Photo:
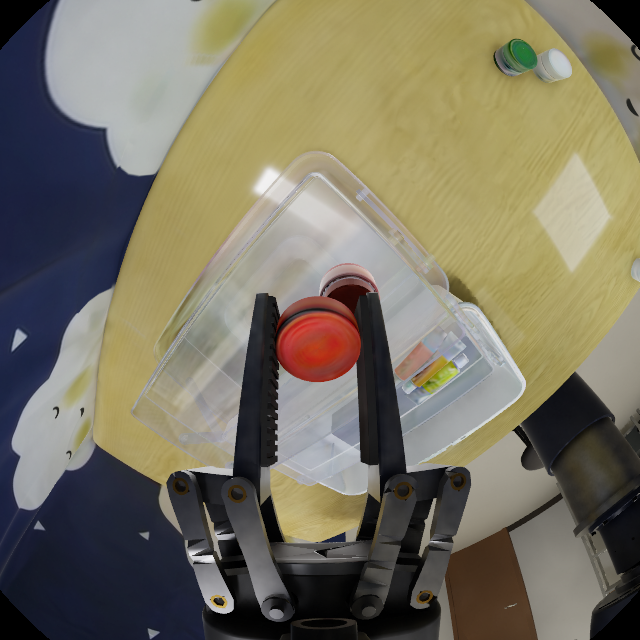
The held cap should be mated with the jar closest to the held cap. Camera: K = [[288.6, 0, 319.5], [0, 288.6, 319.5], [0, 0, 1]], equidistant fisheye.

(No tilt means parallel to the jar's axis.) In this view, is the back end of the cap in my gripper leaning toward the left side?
No

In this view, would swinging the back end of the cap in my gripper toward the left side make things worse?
No

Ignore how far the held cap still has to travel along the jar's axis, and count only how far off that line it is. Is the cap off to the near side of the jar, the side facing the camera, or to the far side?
near

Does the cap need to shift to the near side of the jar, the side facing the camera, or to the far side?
far

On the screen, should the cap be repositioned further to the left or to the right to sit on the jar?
It should be repositioned further to the right.
